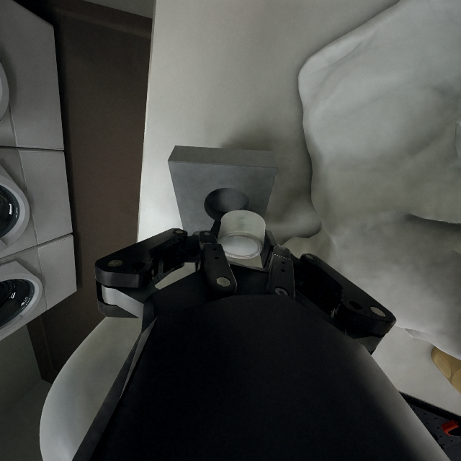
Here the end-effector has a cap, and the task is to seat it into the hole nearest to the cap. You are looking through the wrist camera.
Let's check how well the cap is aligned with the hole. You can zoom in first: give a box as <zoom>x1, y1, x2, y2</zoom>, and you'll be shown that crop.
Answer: <zoom>180, 160, 320, 300</zoom>
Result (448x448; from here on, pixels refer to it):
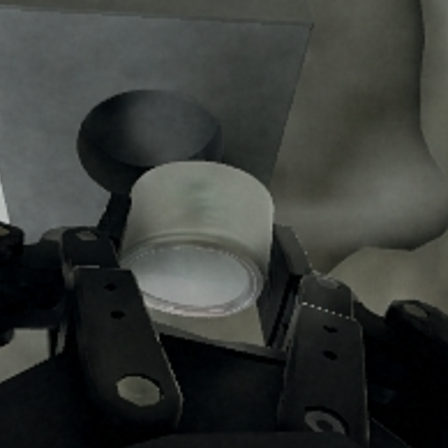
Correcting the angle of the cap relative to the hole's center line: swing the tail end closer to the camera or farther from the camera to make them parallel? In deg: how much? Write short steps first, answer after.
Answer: Leading end at (200, 209)
20 mm back along its center line: (194, 263)
If it were straight, that would be at (202, 260)
The difference has a component of 3.1 px farther from the camera
At about 2.13 px/mm, that's 3.1 / 2.13 = 1.5 mm
Its tail end leans asin(1.5 / 20) = 4° that way, so its leading end points closer to the camera
So: 4° closer
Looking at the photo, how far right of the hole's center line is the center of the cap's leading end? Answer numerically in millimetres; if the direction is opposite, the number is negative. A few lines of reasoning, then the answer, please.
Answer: Leading end at (200, 209), hole at (150, 151)
Gap along the axis ≈ 13.7 mm
Pushed straight in, it lands at (199, 178)
Its miss has a component of 48.4 px right
Scale that way ≈ 3.15 px/mm
Offset = 48.4 / 3.15 = 15.4 mm
So: 15.4
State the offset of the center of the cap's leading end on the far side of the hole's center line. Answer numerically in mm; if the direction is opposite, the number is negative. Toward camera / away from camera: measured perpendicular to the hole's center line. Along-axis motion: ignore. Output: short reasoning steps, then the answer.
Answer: Leading end at (200, 209), hole at (150, 151)
Gap along the axis ≈ 13.7 mm
Pushed straight in, it lands at (199, 178)
Its miss has a component of 27.7 px farther from the camera
Scale that way ≈ 2.33 px/mm
Offset = 27.7 / 2.33 = 11.9 mm
So: 11.9
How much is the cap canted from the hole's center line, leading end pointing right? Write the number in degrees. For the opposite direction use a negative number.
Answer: 7
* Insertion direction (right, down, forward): [0.01, -0.75, 0.66]
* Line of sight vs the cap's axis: 51°
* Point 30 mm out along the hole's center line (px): (147, 223)
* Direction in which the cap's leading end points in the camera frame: [0.13, -0.79, 0.59]
